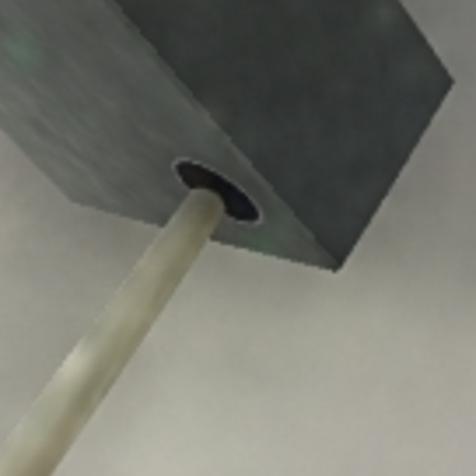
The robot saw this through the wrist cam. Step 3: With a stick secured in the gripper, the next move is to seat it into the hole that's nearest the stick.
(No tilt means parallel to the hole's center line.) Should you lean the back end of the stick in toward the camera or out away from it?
away
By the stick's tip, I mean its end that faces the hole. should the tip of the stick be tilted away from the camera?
no
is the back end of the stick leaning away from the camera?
no
